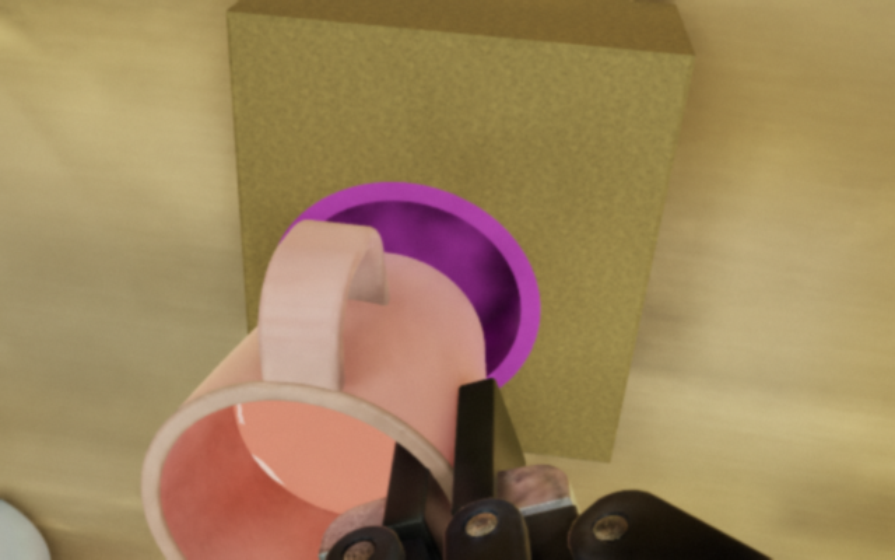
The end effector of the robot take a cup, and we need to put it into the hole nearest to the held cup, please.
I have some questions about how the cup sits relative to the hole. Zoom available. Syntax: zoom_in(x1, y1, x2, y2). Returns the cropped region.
zoom_in(160, 30, 690, 560)
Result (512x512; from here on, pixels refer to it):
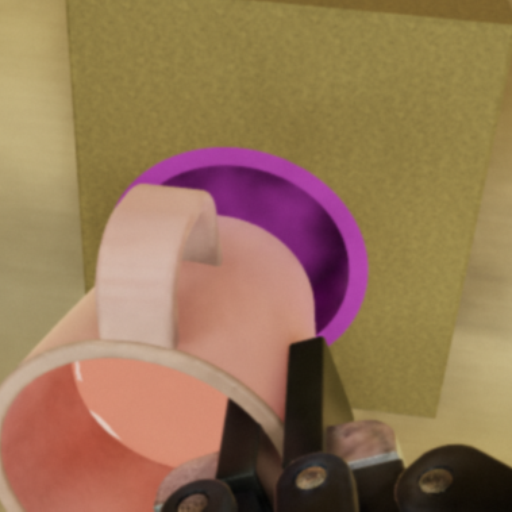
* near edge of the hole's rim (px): (263, 170)

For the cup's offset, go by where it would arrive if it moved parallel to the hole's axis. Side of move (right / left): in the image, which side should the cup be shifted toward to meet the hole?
Right
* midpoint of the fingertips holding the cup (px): (293, 384)

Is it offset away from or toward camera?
Away

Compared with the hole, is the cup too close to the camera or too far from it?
Too far
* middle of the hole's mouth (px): (235, 267)
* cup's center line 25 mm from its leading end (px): (197, 353)
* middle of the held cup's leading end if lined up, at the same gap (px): (231, 279)
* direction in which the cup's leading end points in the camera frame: [0.17, -0.47, 0.86]

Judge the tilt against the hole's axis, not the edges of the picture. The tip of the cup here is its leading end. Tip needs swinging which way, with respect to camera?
Toward the camera.

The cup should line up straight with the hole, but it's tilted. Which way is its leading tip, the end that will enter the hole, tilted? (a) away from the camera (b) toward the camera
a

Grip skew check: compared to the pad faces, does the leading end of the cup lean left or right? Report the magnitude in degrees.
7° right
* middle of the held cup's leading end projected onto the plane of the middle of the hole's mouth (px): (225, 283)
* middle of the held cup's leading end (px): (222, 295)
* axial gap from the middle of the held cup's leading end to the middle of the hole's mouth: 5.6 mm
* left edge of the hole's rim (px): (124, 236)
